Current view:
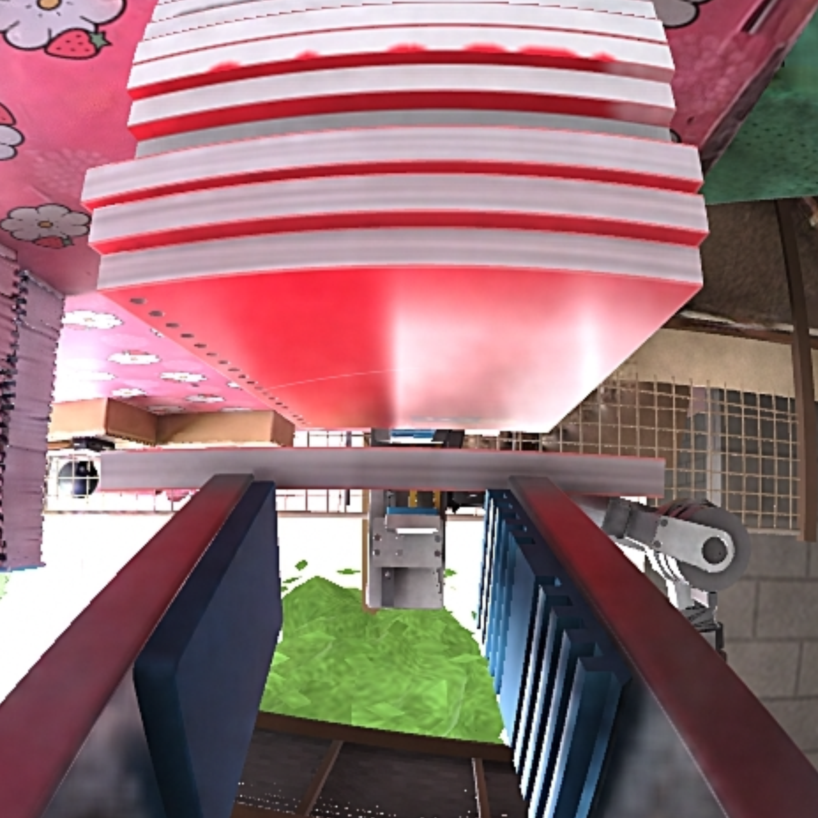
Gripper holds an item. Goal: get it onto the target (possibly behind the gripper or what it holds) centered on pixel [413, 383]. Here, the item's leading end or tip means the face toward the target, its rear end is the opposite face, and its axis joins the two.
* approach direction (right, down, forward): [0.02, -1.00, -0.06]
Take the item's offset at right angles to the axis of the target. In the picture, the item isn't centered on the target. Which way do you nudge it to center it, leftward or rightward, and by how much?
Rightward, 7.5 mm
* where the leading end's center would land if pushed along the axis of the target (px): (380, 392)
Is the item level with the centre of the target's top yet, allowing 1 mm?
no
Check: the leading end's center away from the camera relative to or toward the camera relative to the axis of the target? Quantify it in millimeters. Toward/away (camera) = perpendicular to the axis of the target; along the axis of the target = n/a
10.0 mm away
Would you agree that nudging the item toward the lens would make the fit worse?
No
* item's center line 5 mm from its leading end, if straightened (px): (378, 476)
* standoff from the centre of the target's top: 15.1 mm
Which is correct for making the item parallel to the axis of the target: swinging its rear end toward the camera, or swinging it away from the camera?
toward
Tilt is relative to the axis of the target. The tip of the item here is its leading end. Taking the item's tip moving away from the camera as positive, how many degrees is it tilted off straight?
-6°
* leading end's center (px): (379, 455)
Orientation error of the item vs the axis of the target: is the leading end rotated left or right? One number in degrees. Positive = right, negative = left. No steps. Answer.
-1
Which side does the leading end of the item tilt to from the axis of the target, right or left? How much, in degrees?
1° left
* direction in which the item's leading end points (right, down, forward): [0.01, -0.99, -0.16]
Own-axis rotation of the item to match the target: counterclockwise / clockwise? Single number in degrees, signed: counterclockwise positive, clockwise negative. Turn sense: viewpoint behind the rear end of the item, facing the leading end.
7
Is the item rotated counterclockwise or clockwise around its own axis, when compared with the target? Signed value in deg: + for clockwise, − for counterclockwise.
7
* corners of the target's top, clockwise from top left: (92, 292), (707, 286), (548, 433), (300, 428)
